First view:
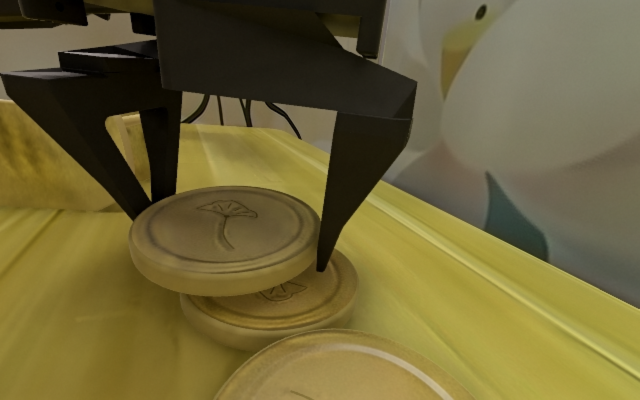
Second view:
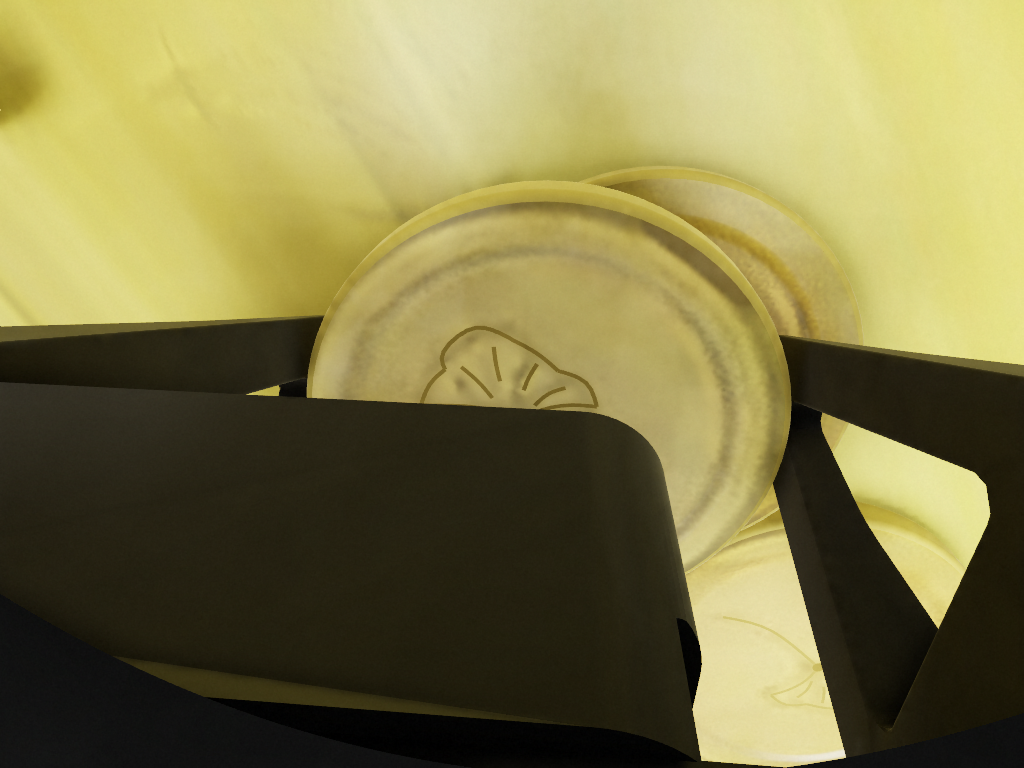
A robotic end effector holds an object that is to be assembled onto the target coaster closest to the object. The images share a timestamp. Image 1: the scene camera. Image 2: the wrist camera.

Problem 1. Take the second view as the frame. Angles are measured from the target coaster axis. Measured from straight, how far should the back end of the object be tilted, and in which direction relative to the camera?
5°, toward the camera
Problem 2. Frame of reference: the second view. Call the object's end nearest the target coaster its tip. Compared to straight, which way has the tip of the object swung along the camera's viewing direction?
Toward the camera
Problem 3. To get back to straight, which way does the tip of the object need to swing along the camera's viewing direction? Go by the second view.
Away from the camera
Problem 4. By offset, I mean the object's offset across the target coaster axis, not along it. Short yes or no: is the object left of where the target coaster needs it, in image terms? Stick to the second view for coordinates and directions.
Yes
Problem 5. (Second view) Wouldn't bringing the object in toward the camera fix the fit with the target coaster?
No
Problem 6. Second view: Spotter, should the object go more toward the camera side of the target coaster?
No
